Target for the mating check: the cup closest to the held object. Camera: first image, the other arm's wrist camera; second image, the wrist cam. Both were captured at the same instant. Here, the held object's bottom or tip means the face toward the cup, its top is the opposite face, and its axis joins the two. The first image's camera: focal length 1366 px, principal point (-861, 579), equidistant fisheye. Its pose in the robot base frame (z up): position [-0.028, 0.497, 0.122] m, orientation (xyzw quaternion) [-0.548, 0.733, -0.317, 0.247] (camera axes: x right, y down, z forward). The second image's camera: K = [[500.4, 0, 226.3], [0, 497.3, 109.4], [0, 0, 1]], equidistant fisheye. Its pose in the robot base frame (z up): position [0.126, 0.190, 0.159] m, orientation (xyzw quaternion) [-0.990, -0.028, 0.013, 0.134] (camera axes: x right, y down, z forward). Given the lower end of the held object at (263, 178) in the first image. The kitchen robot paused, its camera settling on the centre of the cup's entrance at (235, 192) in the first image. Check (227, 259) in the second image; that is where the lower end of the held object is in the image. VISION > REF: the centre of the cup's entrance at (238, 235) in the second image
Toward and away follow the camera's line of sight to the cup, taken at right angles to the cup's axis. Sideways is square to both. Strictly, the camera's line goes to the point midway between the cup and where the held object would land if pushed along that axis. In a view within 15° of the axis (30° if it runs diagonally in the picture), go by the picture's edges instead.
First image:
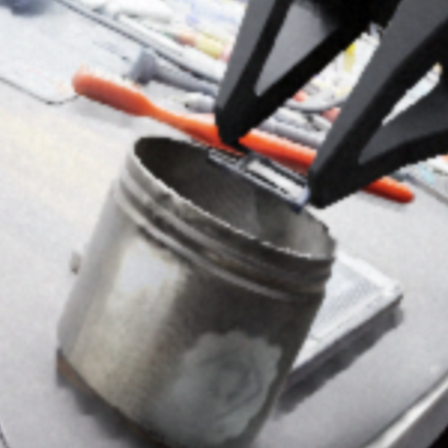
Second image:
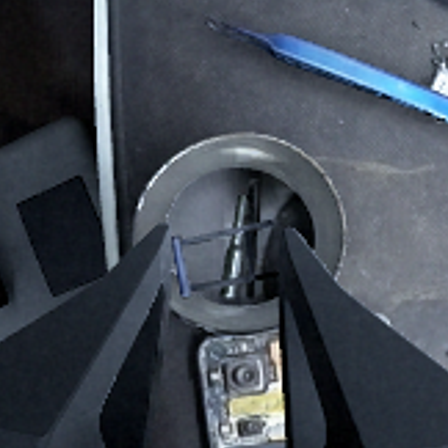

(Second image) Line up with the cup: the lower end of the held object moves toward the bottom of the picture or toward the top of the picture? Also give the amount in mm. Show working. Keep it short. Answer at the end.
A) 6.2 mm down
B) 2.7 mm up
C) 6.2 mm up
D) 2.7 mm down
Bottom at (227, 259), cup at (238, 235)
Gap along the axis ≈ 5.2 mm
Pushed straight in, it lands at (227, 258)
Its miss has a component of 23.3 px toward the bottom of the picture
Scale that way ≈ 3.73 px/mm
Offset = 23.3 / 3.73 = 6.2 mm
=> C
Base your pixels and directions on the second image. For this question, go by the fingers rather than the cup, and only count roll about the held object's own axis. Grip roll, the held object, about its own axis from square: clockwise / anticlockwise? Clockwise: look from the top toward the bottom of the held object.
Anticlockwise
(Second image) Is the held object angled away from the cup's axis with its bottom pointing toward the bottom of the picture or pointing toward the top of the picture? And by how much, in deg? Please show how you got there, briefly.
Bottom at (227, 259)
10 mm back along its center line: (226, 251)
If it were straight, that would be at (226, 260)
The difference has a component of 9.4 px toward the top of the picture
At about 4.2 px/mm, that's 9.4 / 4.2 = 2.2 mm
Its top leans asin(2.2 / 10) = 13° that way, so its bottom points toward the bottom of the picture
=> Down, 13°
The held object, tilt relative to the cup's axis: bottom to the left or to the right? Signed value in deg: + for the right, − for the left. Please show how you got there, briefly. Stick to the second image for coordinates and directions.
Bottom at (227, 259)
10 mm back along its center line: (226, 251)
If it were straight, that would be at (226, 260)
The difference has a component of 0.2 px to the right
At about 4.29 px/mm, that's 0.2 / 4.29 = 0.0 mm
Its top leans asin(0.0 / 10) = 0° that way
=> 0
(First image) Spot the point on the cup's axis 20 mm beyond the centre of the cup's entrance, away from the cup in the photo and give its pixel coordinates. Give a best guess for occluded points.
(262, 116)
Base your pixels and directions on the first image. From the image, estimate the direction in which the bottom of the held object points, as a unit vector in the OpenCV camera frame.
[0.23, 0.67, 0.71]
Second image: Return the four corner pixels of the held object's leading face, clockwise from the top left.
(171, 238), (271, 220), (285, 278), (181, 298)
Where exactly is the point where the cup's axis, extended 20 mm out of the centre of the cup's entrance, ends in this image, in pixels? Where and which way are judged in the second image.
(239, 233)
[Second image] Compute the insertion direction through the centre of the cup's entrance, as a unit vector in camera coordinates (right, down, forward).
[0.02, 0.27, 0.96]
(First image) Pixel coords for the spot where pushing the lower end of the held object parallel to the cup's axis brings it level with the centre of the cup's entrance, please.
(255, 197)
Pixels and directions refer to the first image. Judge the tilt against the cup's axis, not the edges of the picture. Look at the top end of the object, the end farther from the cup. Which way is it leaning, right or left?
Left
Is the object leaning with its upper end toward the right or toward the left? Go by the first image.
Its upper end is leaning toward the left.
